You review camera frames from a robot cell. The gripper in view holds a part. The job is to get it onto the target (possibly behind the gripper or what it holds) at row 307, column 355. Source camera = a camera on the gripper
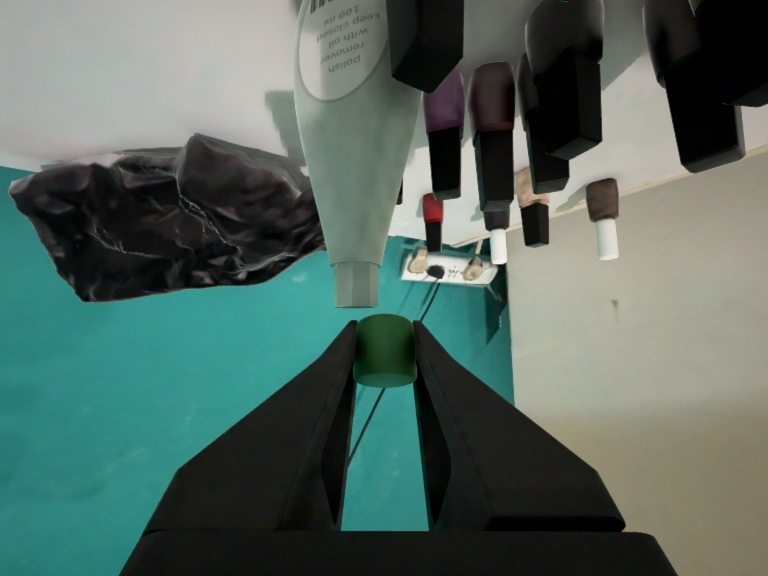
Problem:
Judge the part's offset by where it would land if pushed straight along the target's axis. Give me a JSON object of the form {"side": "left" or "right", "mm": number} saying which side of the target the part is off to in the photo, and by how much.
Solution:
{"side": "right", "mm": 11.5}
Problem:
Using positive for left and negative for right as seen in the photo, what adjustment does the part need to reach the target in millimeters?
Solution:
+11.5 mm
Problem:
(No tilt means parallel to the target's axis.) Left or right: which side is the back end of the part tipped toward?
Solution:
Left
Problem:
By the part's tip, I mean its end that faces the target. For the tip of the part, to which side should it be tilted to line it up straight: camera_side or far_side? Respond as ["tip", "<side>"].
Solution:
["tip", "camera_side"]
